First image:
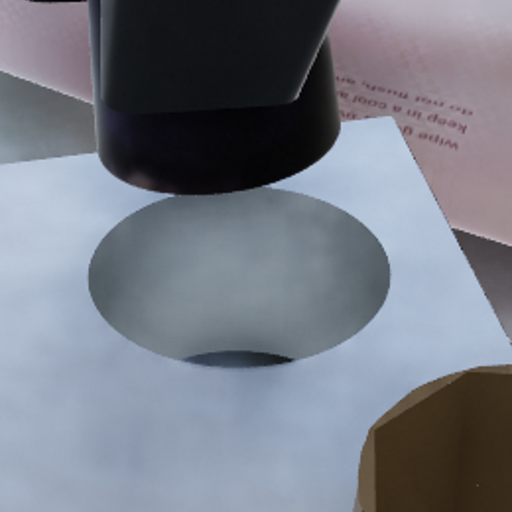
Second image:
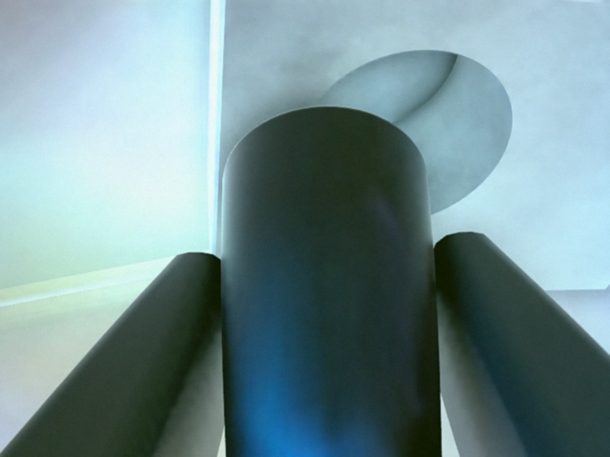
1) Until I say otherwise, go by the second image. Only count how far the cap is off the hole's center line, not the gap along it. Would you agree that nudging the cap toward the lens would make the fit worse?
Yes

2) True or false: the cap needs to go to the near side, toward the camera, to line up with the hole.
False

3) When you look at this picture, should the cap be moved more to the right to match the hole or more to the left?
right

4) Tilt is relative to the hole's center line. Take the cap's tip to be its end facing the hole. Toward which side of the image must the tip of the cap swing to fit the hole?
Left

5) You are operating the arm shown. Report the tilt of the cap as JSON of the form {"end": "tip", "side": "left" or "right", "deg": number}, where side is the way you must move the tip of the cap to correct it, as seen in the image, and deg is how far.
{"end": "tip", "side": "left", "deg": 7}

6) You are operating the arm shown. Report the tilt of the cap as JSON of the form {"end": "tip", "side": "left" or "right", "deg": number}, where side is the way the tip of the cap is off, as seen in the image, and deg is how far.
{"end": "tip", "side": "right", "deg": 7}
